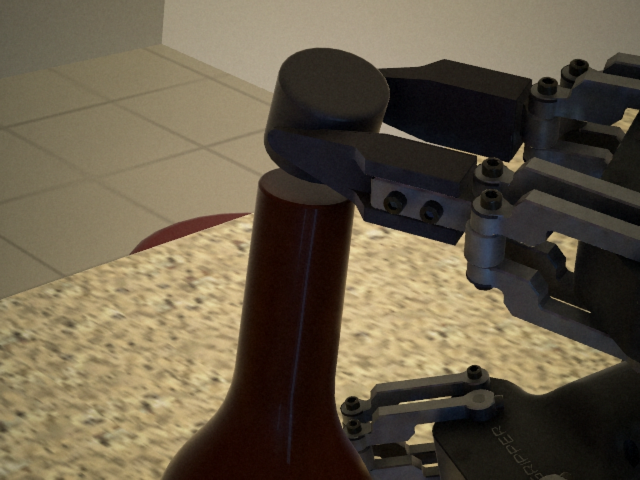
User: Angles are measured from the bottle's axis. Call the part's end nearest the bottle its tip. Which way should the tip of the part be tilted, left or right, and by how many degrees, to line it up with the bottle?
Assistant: Right, 6.1 degrees
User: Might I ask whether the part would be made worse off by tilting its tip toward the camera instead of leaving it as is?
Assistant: No
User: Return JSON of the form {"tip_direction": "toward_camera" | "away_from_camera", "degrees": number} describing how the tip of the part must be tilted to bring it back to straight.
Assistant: {"tip_direction": "toward_camera", "degrees": 17.5}
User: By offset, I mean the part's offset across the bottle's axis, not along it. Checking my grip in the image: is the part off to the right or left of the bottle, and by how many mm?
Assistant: Right, 1.5 mm
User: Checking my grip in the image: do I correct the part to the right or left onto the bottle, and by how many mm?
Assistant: Left, 1.5 mm
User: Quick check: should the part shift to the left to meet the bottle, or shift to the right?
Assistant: It should shift to the left.
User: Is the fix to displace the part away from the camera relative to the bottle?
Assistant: No
